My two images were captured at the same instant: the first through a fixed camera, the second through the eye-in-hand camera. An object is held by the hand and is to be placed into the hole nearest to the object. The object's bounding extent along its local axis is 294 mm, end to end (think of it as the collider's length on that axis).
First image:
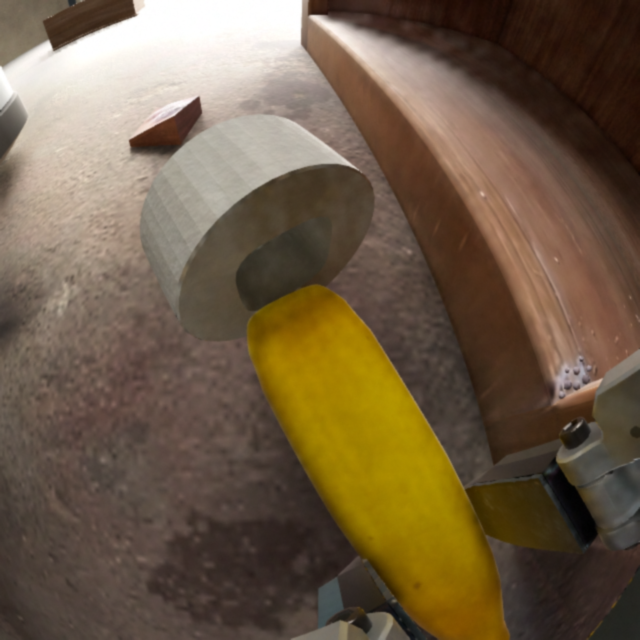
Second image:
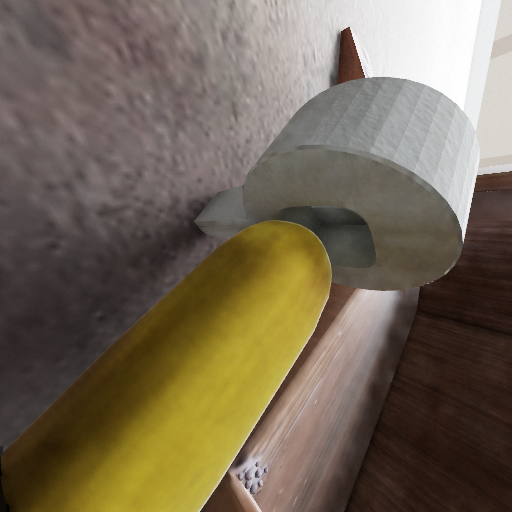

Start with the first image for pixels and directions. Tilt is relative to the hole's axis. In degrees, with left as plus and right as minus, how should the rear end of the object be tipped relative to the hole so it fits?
-8°

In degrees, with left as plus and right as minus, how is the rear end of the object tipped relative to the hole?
+8°

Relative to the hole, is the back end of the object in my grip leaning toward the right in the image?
No

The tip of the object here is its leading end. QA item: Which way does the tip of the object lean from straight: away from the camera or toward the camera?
The tip leans 5° toward the camera.

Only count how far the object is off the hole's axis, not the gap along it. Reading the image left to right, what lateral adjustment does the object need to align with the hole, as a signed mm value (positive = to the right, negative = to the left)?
+7.9 mm

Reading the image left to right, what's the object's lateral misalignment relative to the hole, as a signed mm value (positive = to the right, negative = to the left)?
-7.9 mm

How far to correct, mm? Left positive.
-7.9 mm
